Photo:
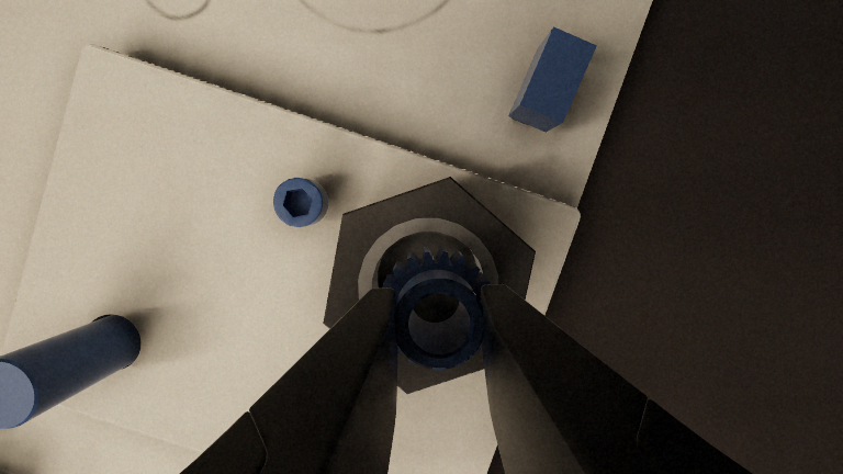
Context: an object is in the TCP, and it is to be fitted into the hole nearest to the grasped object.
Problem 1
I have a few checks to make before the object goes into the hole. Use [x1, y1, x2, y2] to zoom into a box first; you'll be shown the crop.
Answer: [320, 160, 550, 390]
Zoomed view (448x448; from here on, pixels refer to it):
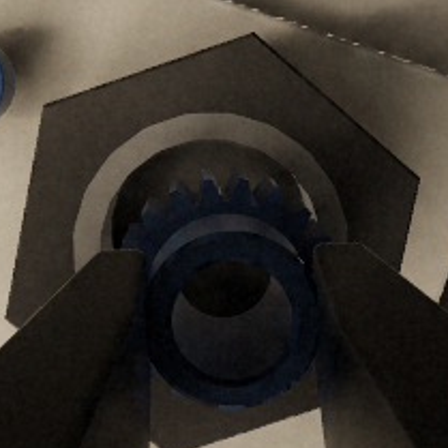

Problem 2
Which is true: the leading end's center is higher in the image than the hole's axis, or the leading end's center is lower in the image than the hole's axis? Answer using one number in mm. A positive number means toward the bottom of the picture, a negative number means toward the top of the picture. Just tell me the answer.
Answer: +2

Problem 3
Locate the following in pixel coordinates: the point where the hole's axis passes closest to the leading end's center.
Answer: [210, 253]

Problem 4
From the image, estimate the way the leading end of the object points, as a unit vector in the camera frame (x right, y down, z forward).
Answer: [-0.01, -0.08, 1.00]

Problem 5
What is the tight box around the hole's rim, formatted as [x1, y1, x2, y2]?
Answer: [100, 139, 321, 358]

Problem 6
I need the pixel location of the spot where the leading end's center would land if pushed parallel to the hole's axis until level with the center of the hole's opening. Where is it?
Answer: [223, 267]

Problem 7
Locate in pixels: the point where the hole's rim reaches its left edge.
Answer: [99, 250]

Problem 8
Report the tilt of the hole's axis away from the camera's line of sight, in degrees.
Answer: 11

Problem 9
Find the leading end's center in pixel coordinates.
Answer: [223, 270]

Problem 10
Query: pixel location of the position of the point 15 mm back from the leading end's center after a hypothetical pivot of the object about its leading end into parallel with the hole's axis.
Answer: [227, 306]

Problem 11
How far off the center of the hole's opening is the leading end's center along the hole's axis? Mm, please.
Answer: Hard to tell when looking along the axis: roughly 0 to 6 mm. A side view would settle it.

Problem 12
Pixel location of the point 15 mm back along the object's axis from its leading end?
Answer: [229, 305]

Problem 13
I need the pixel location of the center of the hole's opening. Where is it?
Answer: [210, 250]

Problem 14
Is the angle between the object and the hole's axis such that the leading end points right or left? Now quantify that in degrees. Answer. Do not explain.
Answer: 1° left
